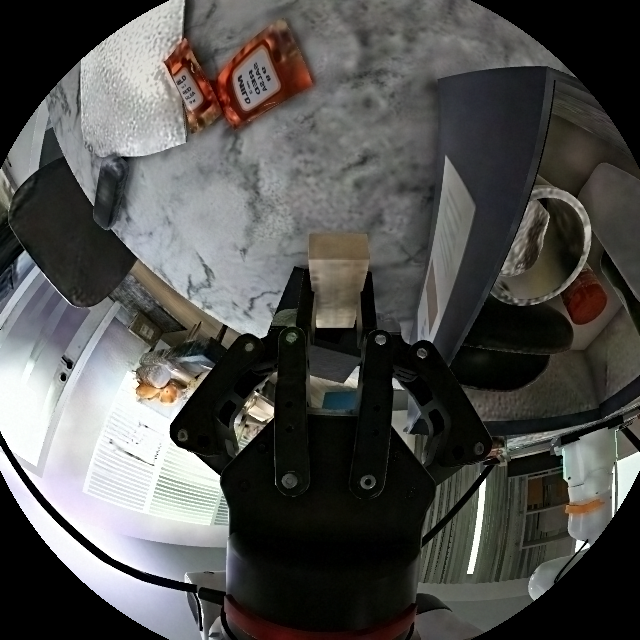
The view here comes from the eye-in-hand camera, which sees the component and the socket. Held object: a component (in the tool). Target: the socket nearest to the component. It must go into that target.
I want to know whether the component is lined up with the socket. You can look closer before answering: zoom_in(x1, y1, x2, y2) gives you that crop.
zoom_in(210, 160, 440, 390)
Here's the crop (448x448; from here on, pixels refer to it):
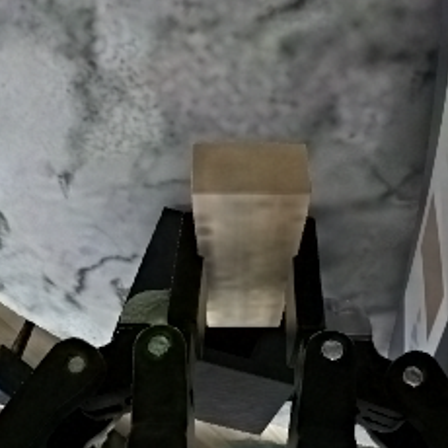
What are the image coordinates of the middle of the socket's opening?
(228,334)
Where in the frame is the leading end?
(243,307)
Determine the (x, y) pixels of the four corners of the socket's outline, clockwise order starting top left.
(199,308), (264,326), (258,361), (190,343)
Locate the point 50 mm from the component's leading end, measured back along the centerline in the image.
(247,230)
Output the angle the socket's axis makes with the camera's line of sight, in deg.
35°
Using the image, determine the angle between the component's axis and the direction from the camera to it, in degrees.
24°
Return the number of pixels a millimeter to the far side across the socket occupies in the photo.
2.0
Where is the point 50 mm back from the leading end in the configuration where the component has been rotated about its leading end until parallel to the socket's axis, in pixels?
(284,202)
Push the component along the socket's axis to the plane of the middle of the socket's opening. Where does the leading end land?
(227,347)
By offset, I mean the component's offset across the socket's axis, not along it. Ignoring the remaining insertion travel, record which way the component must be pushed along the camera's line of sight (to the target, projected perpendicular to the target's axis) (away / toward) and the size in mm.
Away, 6.2 mm
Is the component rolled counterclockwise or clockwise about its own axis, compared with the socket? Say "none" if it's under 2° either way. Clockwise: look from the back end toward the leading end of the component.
Counterclockwise
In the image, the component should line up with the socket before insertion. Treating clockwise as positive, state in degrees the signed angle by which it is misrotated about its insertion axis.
-11°
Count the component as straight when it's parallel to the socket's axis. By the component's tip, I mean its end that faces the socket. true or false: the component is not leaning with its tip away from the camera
false
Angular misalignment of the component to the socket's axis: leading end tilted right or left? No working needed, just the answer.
Right
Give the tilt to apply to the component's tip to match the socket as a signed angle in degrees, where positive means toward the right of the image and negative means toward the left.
-7°
